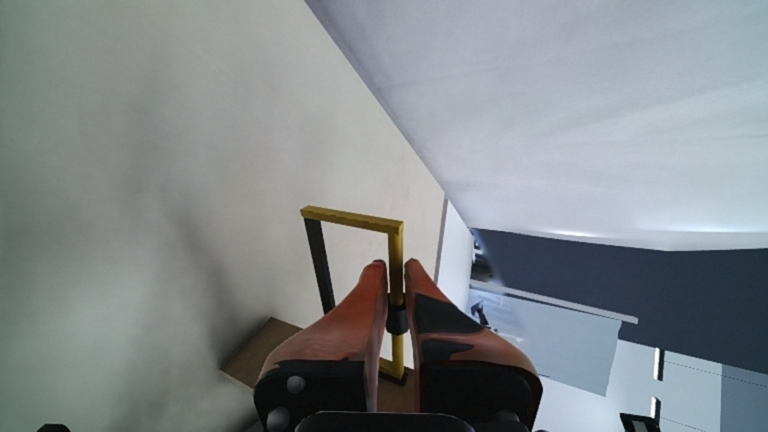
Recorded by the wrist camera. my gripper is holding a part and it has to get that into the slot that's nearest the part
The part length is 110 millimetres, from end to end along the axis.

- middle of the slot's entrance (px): [366, 364]
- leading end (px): [364, 359]
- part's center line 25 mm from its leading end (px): [361, 334]
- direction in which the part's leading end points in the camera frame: [0.04, 0.89, 0.45]
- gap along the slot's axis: 2.5 mm
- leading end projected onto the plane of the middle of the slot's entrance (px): [365, 361]

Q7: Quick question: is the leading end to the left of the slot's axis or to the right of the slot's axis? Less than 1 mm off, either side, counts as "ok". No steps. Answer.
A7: ok

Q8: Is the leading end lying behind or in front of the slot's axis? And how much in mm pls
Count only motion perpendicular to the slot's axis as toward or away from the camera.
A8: behind, 2.5 mm

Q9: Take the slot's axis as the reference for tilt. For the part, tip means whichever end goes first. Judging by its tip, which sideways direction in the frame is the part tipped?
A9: Left

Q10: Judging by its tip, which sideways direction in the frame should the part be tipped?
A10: Right
